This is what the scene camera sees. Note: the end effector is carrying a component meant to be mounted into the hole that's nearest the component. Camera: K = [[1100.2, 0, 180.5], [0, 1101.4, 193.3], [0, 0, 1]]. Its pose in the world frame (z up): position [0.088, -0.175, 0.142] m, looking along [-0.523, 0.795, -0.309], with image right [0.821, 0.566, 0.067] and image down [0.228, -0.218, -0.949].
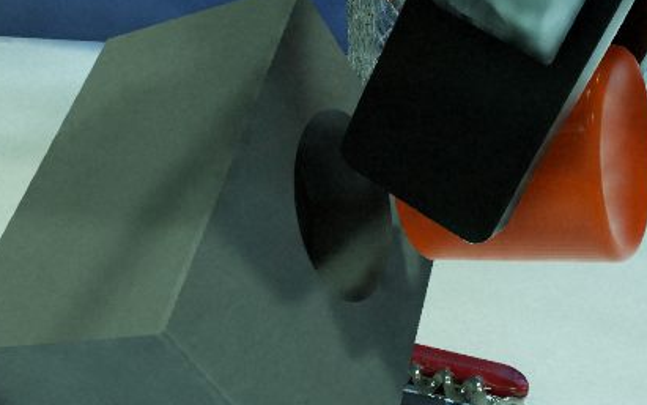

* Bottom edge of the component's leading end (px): (437, 259)

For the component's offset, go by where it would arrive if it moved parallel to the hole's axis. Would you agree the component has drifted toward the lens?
Yes

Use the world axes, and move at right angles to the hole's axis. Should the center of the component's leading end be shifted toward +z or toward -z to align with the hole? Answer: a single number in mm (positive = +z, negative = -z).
-4.1
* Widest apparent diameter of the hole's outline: 195 px
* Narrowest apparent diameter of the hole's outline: 94 px
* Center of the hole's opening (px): (346, 204)
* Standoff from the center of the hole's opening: 14.8 mm

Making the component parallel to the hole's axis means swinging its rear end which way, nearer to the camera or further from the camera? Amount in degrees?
0 degrees

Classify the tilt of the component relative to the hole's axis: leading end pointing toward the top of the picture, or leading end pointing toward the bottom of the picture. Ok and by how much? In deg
Up, 8 degrees

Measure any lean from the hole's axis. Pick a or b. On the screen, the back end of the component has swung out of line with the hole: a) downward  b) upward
a
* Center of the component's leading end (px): (433, 159)

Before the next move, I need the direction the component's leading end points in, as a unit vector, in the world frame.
[-0.97, 0.02, -0.24]

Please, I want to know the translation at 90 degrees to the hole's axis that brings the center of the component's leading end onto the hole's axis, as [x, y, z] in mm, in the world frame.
[1.6, 0.3, -4.1]
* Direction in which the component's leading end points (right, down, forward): [-0.80, 0.01, 0.60]
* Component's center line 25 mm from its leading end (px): (626, 154)
